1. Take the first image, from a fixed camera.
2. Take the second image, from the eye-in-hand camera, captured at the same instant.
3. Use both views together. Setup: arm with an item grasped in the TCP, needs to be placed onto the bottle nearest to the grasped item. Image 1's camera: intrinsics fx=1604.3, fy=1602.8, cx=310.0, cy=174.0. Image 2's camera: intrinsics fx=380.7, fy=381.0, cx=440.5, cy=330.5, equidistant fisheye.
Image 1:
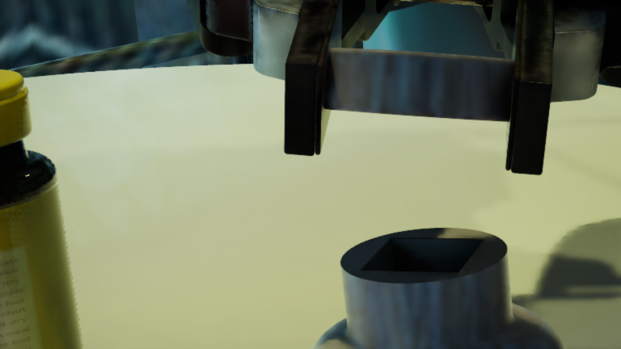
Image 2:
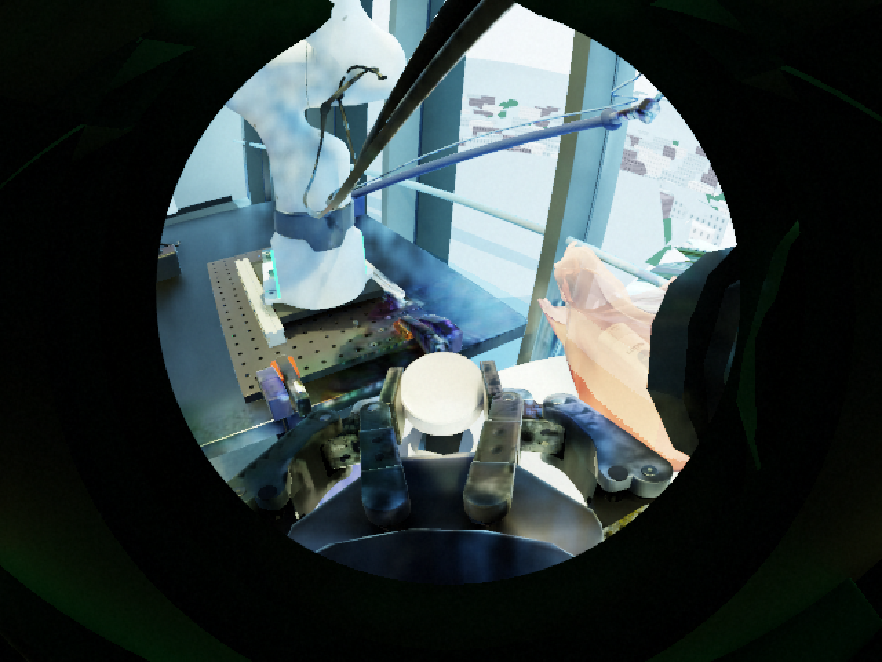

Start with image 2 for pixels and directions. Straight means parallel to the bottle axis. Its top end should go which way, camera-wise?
Away from the camera.

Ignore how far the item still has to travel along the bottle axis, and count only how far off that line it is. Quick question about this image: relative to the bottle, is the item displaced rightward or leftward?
It's displaced leftward.

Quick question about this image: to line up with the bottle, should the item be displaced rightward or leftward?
It should be displaced rightward.
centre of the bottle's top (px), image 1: (423, 254)
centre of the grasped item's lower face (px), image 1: (418, 115)
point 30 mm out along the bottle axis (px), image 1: (410, 114)
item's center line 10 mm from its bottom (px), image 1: (421, 66)
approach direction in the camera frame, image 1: [0.11, 0.96, 0.27]
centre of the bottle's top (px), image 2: (441, 438)
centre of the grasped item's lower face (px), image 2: (443, 399)
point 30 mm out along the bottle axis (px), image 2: (446, 399)
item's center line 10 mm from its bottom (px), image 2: (441, 387)
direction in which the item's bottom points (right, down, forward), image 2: [0.06, 0.66, 0.75]
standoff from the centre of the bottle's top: 29.8 mm
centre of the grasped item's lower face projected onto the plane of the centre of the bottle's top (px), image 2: (438, 438)
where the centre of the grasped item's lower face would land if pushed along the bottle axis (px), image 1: (431, 253)
